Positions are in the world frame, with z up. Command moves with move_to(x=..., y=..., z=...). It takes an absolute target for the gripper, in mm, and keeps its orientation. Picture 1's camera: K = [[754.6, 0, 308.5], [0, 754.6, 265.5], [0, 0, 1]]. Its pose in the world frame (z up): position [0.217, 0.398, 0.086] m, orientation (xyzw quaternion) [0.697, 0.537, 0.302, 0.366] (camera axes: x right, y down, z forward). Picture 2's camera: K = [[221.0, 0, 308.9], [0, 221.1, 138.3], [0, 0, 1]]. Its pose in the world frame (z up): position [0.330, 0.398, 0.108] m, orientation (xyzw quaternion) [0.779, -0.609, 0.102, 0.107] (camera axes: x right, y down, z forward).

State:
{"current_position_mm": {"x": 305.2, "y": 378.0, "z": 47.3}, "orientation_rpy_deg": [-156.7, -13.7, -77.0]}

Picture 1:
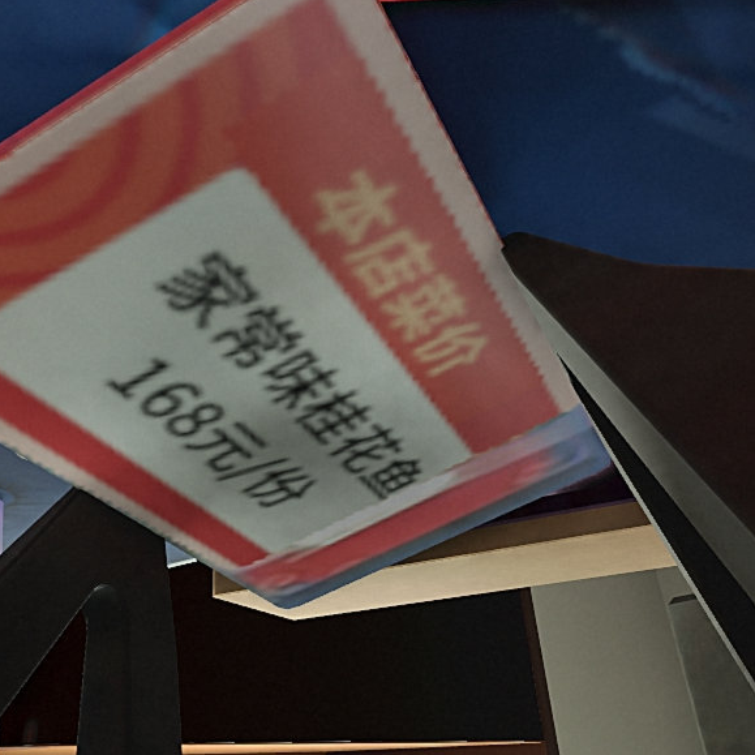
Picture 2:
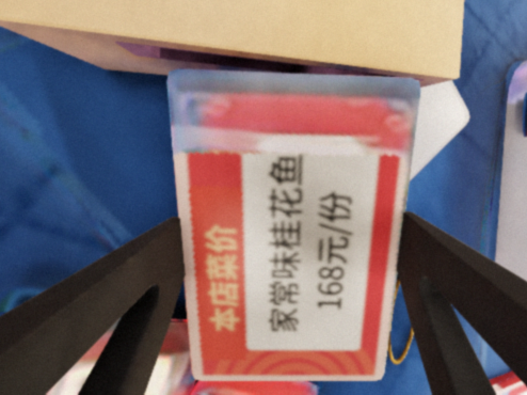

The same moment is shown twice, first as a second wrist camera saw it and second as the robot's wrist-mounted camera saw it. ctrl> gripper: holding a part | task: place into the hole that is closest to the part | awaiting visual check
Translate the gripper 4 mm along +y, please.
move_to(x=305.2, y=382.0, z=47.3)

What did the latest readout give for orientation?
[-156.7, -13.7, -77.0]

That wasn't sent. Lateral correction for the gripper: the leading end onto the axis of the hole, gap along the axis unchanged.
move_to(x=305.3, y=377.3, z=42.2)
